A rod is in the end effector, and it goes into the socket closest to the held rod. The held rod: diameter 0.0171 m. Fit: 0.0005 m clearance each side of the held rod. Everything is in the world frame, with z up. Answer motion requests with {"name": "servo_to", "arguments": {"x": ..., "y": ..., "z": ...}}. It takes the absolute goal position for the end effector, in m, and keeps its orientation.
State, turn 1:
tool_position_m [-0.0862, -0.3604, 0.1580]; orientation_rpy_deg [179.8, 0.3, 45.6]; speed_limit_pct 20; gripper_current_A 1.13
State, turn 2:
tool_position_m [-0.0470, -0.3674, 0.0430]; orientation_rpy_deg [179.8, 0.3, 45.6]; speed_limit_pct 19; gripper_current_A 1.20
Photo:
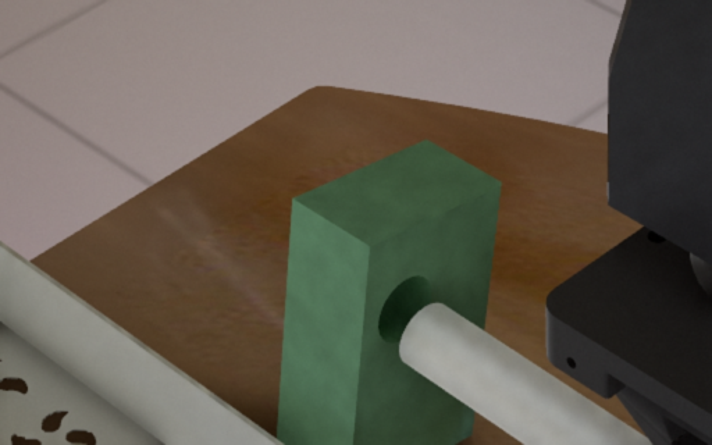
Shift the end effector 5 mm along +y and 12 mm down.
{"name": "servo_to", "arguments": {"x": -0.0470, "y": -0.3624, "z": 0.0310}}

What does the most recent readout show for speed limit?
19%

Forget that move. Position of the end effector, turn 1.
[-0.0862, -0.3604, 0.1580]
